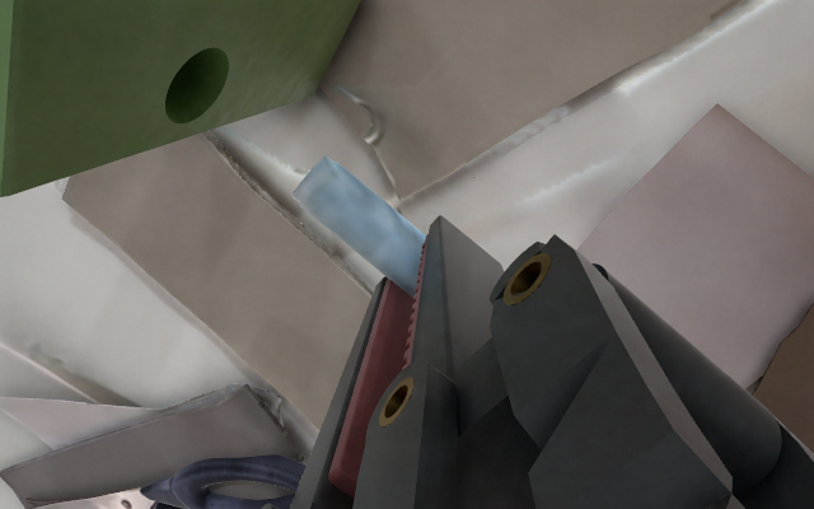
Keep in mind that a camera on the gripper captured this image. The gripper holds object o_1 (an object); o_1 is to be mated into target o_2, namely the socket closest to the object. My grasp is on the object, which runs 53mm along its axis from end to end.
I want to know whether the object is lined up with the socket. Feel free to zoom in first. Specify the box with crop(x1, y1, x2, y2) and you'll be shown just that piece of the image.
crop(80, 0, 450, 370)
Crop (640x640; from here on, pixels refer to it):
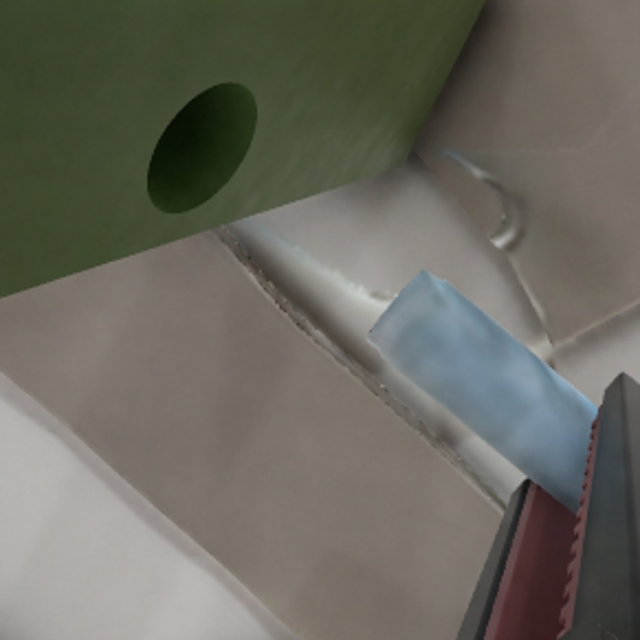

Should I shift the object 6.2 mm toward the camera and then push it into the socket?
Not yet. Swing the object's tail end 7 degrees toward the camera, pivoting on its leading end. Then make that move, and push it straight in.
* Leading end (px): [393, 302]
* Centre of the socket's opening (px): [204, 150]
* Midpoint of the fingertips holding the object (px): [617, 486]
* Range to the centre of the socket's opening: 13.4 cm
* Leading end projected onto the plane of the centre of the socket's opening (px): [220, 167]
